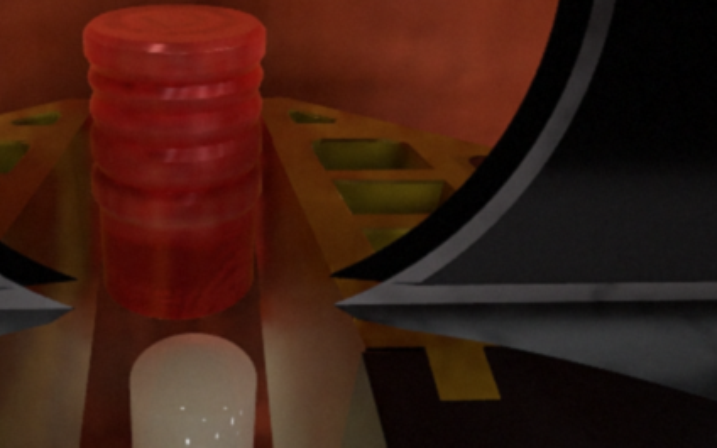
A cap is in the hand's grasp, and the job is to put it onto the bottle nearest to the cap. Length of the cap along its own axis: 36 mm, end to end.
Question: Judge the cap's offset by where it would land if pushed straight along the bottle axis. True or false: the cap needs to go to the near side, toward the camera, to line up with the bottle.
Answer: True
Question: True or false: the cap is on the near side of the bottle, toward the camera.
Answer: False
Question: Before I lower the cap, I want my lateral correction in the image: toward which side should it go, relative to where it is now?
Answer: The right.
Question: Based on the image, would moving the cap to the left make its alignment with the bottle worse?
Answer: Yes
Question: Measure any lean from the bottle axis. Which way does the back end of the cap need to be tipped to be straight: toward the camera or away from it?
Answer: The back end needs to be tipped toward the camera.
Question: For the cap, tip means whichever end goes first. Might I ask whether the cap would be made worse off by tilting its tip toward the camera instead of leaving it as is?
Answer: Yes
